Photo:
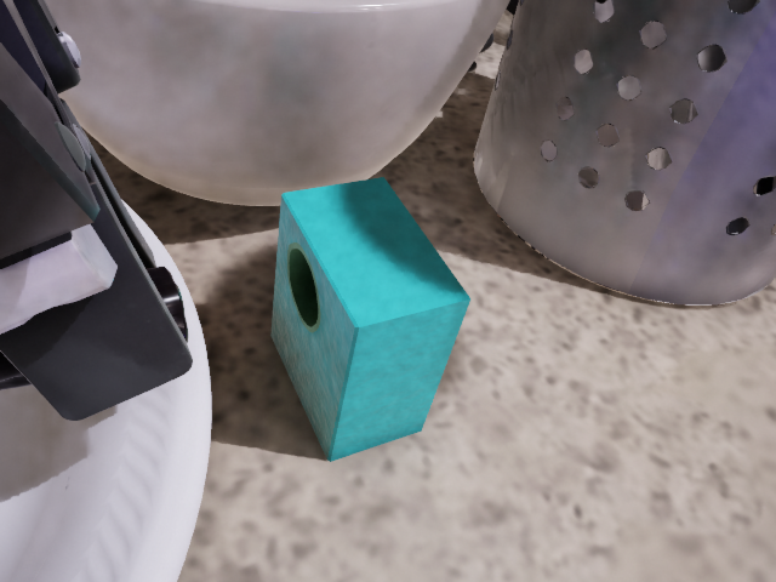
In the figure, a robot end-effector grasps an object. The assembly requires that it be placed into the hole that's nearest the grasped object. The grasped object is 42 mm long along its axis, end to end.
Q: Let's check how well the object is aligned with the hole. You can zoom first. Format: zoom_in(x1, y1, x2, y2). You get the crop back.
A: zoom_in(130, 160, 420, 450)
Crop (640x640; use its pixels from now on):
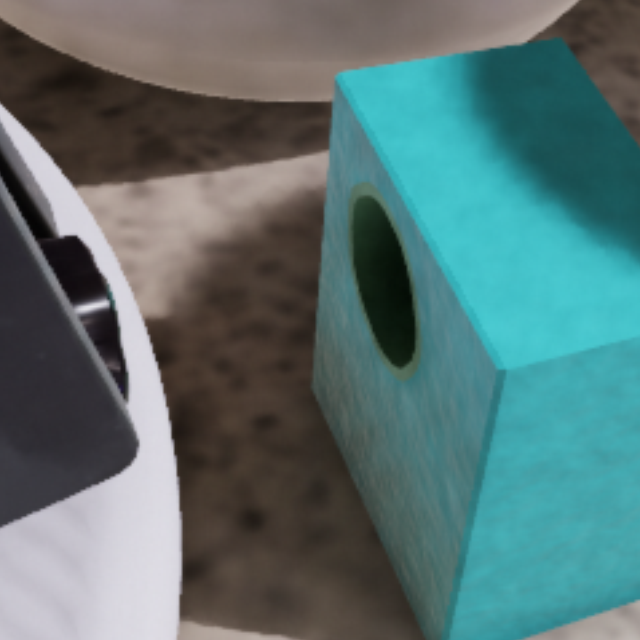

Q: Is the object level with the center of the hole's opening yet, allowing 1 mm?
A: No

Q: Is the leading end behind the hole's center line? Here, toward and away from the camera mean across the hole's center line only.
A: No

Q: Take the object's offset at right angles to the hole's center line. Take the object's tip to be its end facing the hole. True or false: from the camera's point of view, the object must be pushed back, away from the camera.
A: True
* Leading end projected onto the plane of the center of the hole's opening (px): (425, 263)
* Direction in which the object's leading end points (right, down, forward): [0.89, -0.16, 0.43]
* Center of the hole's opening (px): (382, 281)
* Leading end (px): (109, 332)
